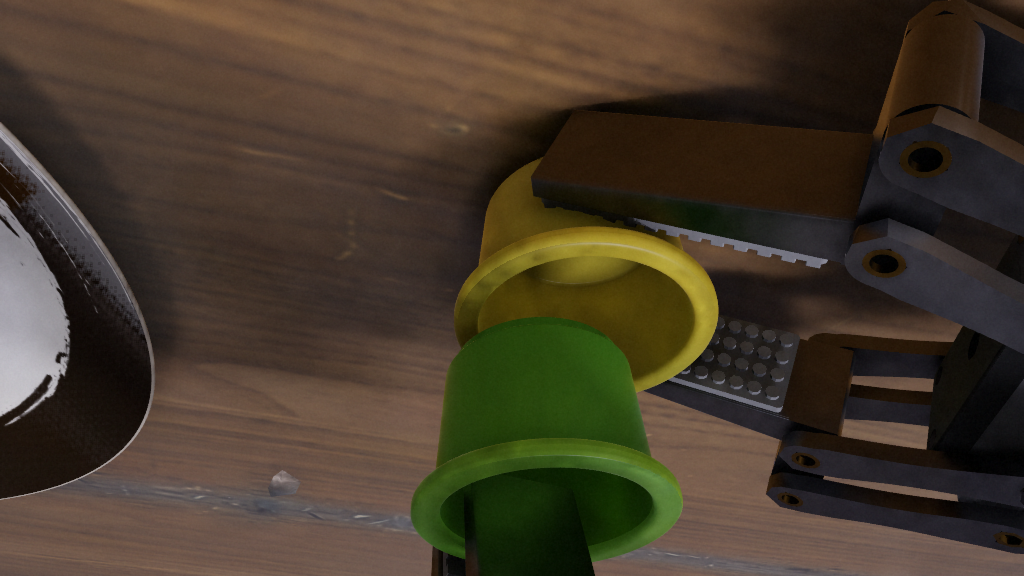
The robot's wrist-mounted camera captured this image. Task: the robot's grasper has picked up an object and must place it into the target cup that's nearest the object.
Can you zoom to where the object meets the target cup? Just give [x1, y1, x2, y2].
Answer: [290, 106, 760, 576]
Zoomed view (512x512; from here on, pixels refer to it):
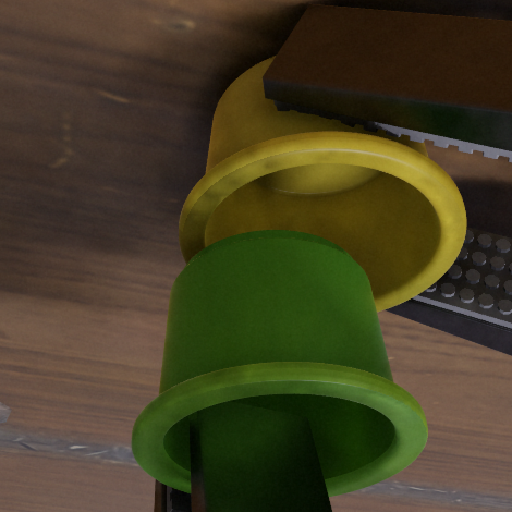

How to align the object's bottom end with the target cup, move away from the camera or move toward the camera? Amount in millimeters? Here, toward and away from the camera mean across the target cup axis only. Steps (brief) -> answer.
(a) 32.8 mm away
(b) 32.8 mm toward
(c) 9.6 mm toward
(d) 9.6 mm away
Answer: Leading end at (269, 285), target cup at (320, 246)
Gap along the axis ≈ 1.8 mm
Pushed straight in, it lands at (269, 278)
Its miss has a component of 29.0 px away from the camera
Scale that way ≈ 3.01 px/mm
Offset = 29.0 / 3.01 = 9.6 mm
Final answer: c

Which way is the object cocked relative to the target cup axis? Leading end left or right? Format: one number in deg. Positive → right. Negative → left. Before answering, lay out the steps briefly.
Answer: Leading end at (269, 285)
30 mm back along its center line: (278, 427)
If it were straight, that would be at (272, 428)
The difference has a component of 5.3 px right
At about 5.73 px/mm, that's 5.3 / 5.73 = 0.9 mm
Its tail end leans asin(0.9 / 30) = 2° that way, so its leading end points left
Final answer: -2

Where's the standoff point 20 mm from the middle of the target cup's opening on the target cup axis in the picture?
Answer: (328, 338)

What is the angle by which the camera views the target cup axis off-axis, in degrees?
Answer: 53 deg

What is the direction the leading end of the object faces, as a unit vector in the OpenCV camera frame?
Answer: [-0.03, -0.75, 0.66]

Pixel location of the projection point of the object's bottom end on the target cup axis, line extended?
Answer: (321, 254)
